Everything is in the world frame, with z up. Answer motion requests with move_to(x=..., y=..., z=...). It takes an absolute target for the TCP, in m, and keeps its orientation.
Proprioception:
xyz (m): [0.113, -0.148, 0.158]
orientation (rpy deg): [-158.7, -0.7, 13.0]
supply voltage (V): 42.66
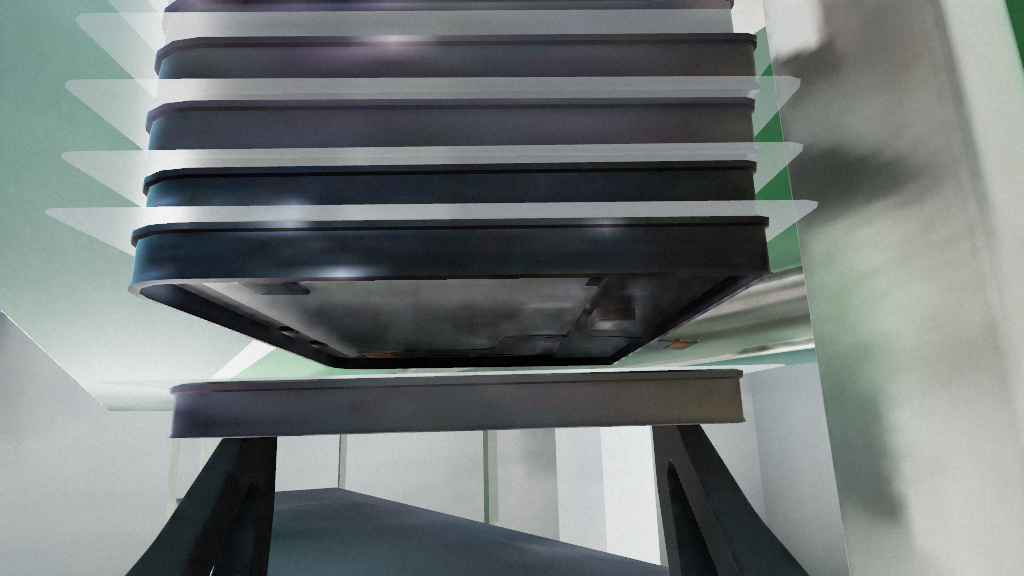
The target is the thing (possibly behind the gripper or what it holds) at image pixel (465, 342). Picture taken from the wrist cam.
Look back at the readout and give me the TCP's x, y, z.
[0.113, -0.148, 0.158]
